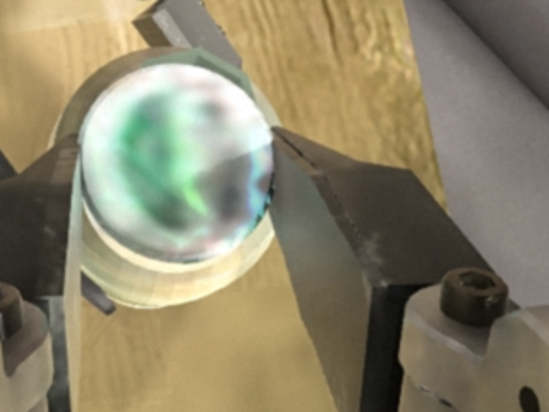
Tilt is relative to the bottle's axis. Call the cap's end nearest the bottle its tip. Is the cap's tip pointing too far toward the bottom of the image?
Yes

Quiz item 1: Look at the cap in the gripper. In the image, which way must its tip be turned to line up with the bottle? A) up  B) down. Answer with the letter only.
A

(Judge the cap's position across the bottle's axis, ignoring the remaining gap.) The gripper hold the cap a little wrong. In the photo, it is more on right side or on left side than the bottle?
Left side

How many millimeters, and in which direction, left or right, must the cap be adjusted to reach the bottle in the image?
3.8 mm, right

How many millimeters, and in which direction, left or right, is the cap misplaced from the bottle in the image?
3.8 mm, left

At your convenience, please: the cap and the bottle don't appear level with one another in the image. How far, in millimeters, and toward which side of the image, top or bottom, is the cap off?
Toward the bottom, 11.7 mm

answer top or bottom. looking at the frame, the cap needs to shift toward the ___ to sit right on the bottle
top
